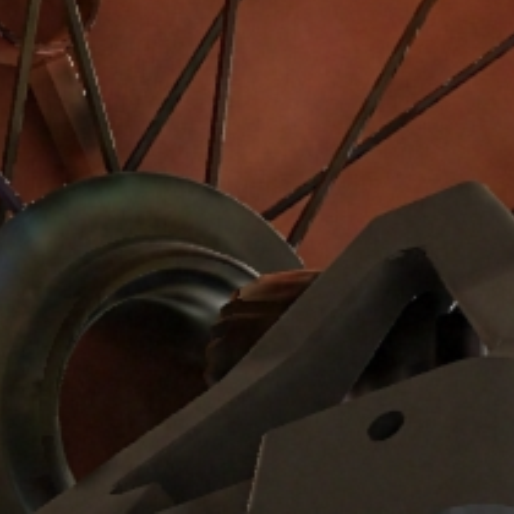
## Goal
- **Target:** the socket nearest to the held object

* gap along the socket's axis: 5 mm
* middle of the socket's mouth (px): [191, 407]

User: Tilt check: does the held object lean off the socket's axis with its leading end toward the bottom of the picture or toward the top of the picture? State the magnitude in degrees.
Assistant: 0 degrees

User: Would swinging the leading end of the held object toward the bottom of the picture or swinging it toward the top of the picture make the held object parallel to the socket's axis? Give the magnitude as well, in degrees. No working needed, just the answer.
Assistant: 0 degrees
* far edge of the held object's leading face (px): [322, 369]

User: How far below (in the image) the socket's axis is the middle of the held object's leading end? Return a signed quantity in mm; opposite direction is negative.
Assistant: -3

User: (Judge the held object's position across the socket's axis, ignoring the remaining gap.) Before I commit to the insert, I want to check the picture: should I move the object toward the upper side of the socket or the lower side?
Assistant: Move it toward the lower side in the picture.
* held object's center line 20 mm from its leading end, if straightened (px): [361, 364]
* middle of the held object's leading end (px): [262, 375]

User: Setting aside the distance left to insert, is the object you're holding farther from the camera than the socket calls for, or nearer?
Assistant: Farther

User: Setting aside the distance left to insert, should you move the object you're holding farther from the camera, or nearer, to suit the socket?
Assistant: Nearer
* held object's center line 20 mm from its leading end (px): [396, 360]
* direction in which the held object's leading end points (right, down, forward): [-0.83, 0.19, 0.52]

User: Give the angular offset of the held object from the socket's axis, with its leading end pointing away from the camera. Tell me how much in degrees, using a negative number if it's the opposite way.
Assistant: -16

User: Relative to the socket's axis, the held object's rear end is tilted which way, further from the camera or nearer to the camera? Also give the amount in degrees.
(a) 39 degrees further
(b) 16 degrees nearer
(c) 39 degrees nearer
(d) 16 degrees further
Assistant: d
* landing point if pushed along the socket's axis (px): [241, 378]
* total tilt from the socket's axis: 16 degrees
